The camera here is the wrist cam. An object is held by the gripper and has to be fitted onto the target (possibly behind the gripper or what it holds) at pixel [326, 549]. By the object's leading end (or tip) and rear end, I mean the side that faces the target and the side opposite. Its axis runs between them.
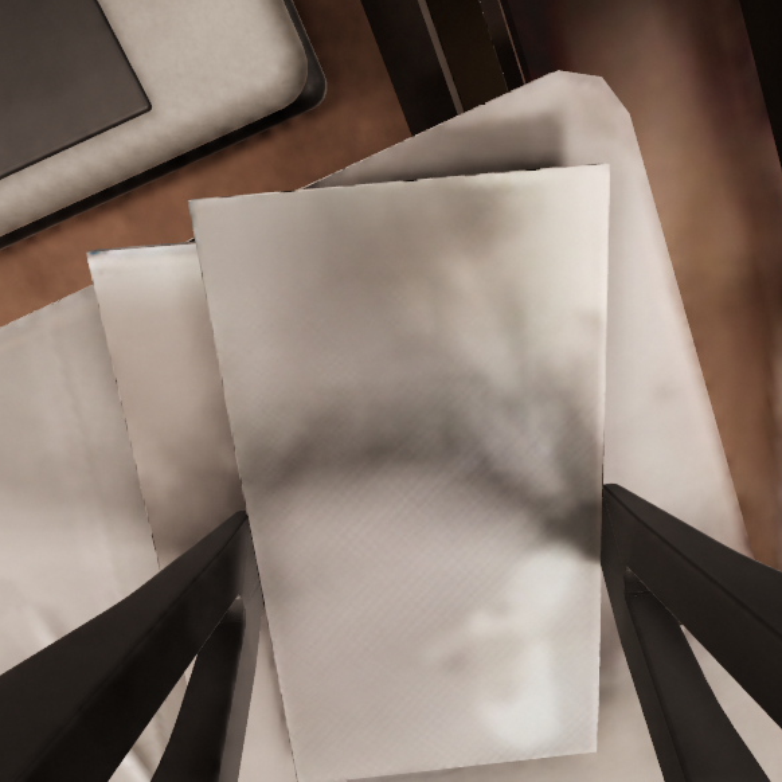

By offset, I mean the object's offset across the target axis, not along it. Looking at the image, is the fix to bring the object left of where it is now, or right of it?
The fix is to bring it left.
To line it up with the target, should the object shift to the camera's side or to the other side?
the other side
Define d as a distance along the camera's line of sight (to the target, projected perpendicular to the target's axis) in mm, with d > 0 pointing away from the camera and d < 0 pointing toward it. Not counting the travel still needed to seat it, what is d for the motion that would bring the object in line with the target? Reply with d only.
8.0
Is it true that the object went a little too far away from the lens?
No
